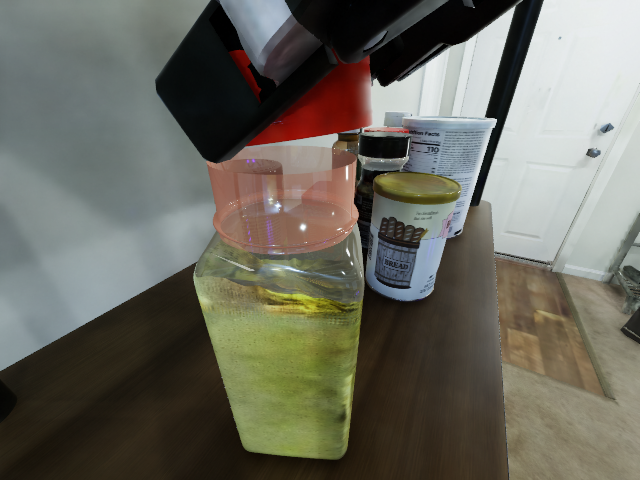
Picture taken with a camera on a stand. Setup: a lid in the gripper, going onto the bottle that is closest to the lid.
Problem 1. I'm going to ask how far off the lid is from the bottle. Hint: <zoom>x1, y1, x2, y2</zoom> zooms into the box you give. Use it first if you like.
<zoom>170, 10, 470, 310</zoom>
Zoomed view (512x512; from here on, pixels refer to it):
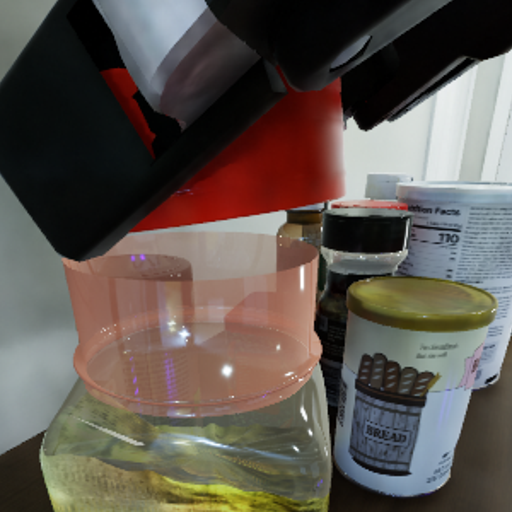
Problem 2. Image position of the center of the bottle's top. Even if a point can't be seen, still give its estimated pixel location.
(200, 339)
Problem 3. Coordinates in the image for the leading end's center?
(204, 215)
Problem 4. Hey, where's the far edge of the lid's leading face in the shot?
(204, 210)
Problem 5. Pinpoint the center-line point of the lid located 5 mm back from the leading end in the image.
(200, 187)
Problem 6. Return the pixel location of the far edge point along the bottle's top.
(199, 303)
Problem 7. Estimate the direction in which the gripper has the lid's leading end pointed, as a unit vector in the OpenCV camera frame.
[0.13, 0.90, 0.43]
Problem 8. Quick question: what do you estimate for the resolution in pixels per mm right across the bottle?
4.7
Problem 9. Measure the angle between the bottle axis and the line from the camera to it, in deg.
69°
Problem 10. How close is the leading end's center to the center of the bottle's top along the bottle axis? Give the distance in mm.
24 mm
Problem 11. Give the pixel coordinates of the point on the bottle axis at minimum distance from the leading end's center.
(192, 218)
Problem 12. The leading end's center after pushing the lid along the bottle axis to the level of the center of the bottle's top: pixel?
(211, 331)
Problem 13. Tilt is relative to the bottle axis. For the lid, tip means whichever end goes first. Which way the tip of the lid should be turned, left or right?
It should be turned to the left.
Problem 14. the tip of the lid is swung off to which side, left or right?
right
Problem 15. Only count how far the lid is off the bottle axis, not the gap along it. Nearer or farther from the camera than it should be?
farther
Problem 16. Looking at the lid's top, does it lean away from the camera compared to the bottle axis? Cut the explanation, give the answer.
yes
